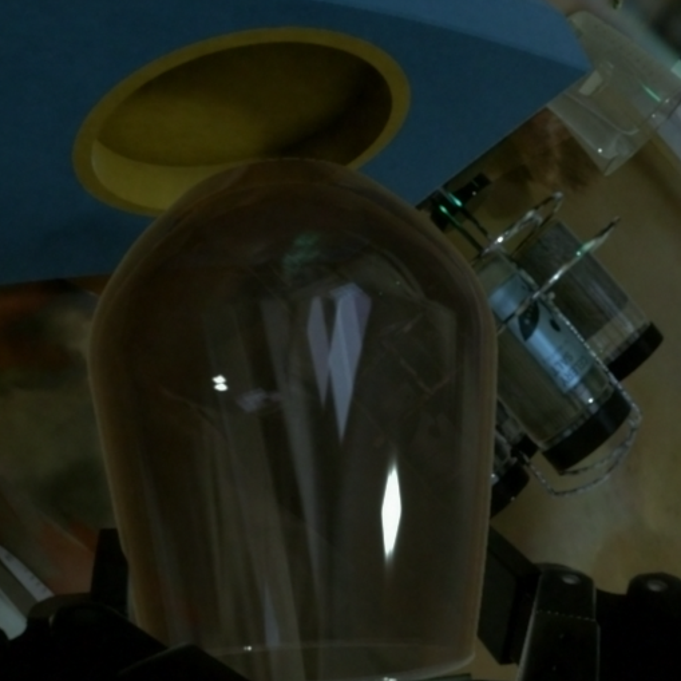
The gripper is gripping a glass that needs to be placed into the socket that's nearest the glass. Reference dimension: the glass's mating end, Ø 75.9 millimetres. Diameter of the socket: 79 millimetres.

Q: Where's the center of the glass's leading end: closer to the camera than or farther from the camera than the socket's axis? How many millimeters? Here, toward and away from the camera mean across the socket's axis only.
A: 1 mm farther
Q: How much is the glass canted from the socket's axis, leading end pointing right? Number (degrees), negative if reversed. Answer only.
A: 8
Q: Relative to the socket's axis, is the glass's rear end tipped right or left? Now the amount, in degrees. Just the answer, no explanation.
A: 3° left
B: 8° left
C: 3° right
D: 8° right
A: B
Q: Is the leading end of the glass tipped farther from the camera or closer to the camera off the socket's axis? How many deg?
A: 6° farther
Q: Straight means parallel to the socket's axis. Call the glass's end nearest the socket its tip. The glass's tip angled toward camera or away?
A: away
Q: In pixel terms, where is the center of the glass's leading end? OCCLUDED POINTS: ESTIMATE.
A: [278, 211]
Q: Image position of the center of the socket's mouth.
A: [245, 139]
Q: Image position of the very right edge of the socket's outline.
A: [392, 105]
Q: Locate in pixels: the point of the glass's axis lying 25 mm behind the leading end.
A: [287, 303]
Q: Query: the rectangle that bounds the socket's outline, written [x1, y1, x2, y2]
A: [92, 42, 392, 210]
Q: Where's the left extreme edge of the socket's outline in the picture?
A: [100, 182]
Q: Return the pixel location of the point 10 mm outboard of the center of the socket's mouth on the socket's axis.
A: [254, 171]
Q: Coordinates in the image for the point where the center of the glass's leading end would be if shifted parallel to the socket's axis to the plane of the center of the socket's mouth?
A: [257, 138]
